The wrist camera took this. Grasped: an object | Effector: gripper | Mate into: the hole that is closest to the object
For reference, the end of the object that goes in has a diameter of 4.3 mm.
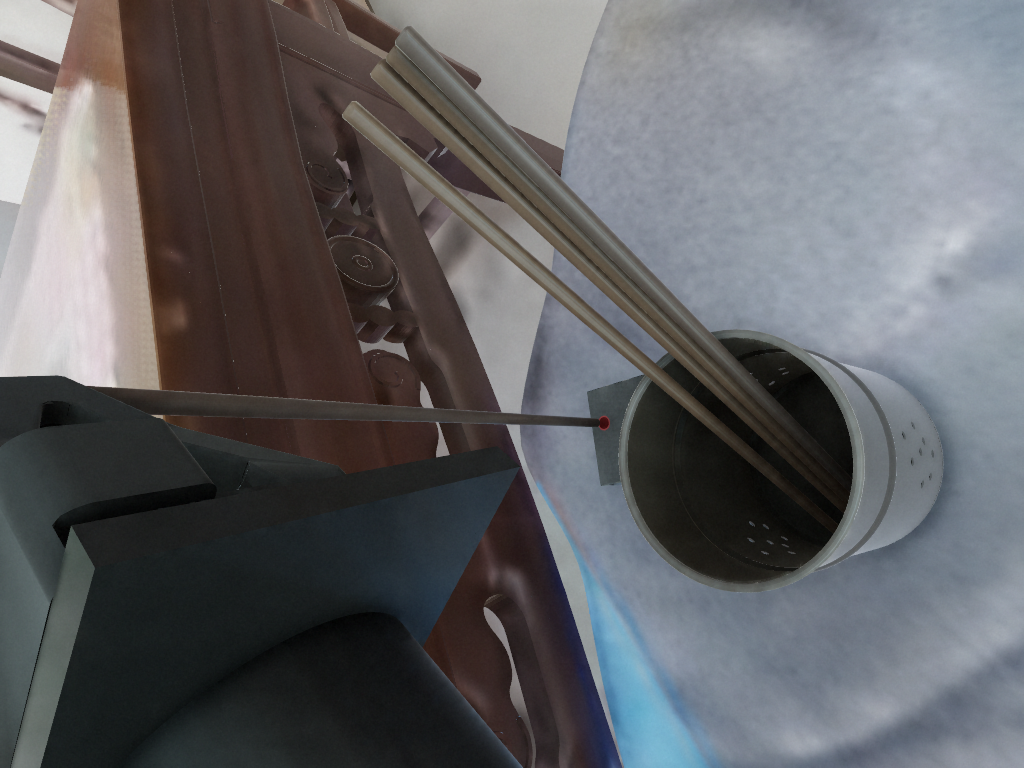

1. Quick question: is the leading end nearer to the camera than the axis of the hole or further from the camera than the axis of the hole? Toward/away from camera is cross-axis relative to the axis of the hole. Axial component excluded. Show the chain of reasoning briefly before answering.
Leading end at (597, 422), hole at (603, 423)
Gap along the axis ≈ 7.9 mm
Pushed straight in, it lands at (608, 423)
Its miss has a component of 4.7 px nearer to the camera
Scale that way ≈ 1.76 px/mm
Offset = 4.7 / 1.76 = 2.7 mm
Answer: Nearer
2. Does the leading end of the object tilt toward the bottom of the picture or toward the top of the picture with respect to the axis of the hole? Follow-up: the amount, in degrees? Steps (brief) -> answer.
Leading end at (597, 422)
50 mm back along its center line: (517, 419)
If it were straight, that would be at (517, 418)
The difference has a component of 0.8 px toward the bottom of the picture
At about 2.56 px/mm, that's 0.8 / 2.56 = 0.3 mm
Its rear end leans asin(0.3 / 50) = 0° that way
Answer: 0 deg
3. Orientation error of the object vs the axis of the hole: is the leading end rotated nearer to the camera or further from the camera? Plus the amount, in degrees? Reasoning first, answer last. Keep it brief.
If it were straight, the object would be seen about 39° from end-on
It's seen about 38° from end-on
Its rear end leans 39 - 38 = 1° nearer to the camera, so its leading end points further from the camera
Answer: Further, 1 deg
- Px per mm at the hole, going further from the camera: 1.7
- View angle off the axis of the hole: 38 deg
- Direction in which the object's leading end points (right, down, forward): [0.72, 0.07, 0.70]
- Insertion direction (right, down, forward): [0.72, 0.08, 0.69]
